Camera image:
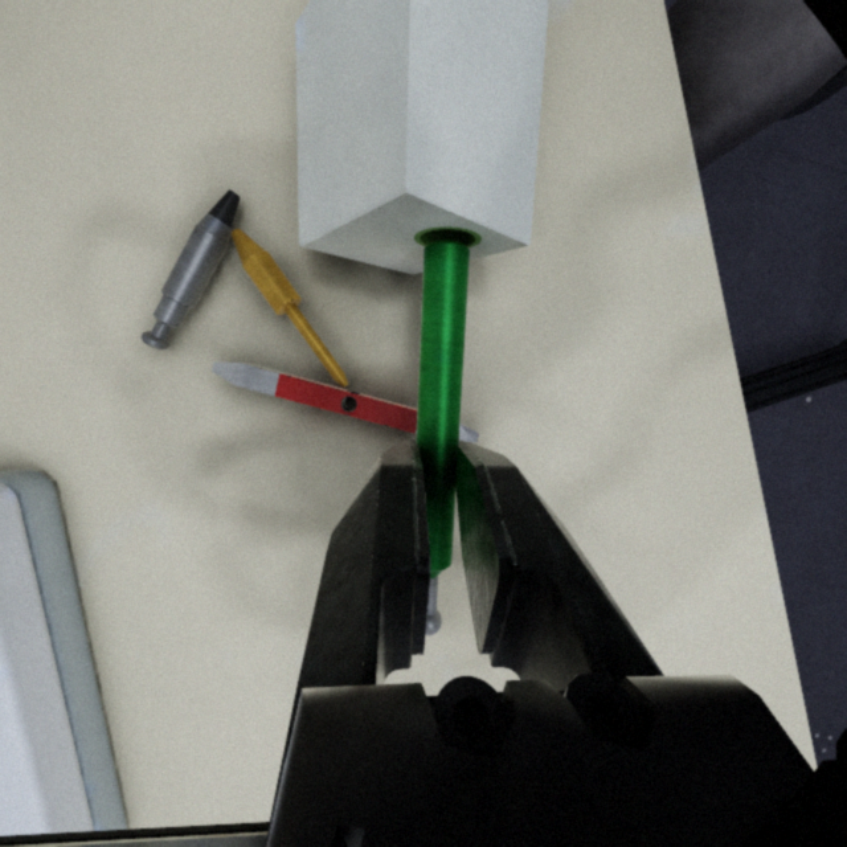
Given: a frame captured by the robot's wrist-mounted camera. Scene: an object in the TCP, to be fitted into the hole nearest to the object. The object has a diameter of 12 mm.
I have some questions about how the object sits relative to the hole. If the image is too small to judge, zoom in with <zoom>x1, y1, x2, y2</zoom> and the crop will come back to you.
<zoom>340, 190, 560, 410</zoom>
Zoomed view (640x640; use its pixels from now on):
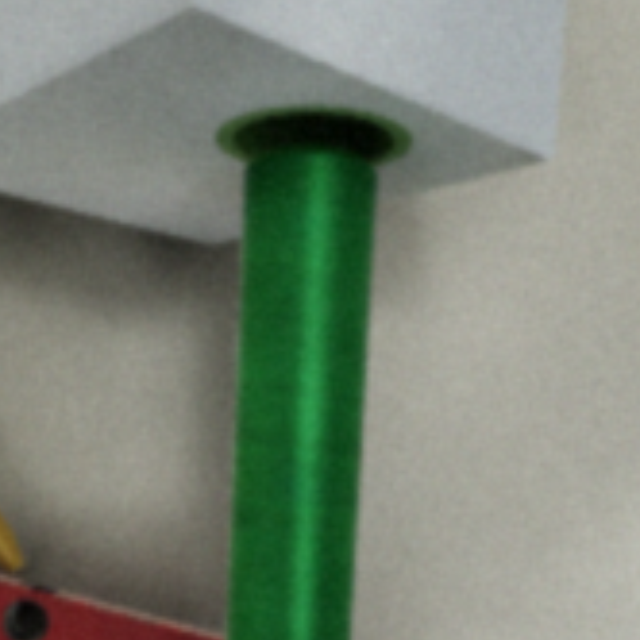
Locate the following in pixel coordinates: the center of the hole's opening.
[313, 142]
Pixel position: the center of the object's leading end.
[311, 163]
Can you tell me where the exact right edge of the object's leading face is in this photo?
[378, 165]
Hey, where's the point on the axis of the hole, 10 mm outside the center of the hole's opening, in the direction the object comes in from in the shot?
[308, 263]
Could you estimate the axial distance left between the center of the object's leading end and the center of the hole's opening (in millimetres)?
1.0
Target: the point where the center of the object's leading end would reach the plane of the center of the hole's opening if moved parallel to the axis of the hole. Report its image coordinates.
[311, 152]
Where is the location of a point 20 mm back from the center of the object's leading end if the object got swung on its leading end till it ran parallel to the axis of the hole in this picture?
[301, 394]
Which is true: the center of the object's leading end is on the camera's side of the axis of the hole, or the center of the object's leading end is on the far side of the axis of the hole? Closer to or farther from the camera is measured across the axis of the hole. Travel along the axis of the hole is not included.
far side
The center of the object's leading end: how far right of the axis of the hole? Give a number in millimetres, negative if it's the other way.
-0.1
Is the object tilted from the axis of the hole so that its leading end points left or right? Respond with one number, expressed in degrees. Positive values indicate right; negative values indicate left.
0
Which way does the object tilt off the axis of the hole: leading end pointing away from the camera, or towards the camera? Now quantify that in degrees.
1° away
